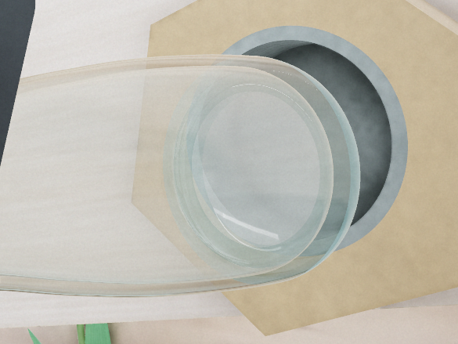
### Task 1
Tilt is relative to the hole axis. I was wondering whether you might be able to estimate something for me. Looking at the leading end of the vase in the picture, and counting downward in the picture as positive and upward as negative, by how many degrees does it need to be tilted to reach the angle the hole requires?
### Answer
-4°

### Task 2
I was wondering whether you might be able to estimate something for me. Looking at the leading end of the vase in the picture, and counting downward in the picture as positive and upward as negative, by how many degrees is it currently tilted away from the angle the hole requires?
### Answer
+4°

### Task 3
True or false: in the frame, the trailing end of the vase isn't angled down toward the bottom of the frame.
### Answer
True

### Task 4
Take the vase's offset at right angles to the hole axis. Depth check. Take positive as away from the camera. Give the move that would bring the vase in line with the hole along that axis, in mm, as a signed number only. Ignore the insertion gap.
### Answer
+3

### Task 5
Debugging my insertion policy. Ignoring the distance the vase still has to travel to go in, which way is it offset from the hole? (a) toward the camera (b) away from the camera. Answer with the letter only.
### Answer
a

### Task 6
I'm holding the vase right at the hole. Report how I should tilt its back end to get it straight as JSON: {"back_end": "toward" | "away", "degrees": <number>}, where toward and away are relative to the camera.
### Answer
{"back_end": "toward", "degrees": 12}

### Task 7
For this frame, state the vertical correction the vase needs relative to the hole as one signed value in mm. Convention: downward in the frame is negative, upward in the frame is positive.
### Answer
+6 mm

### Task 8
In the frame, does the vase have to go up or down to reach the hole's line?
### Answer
It has to go up in the frame.

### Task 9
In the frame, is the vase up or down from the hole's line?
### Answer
It's down from the line in the frame.
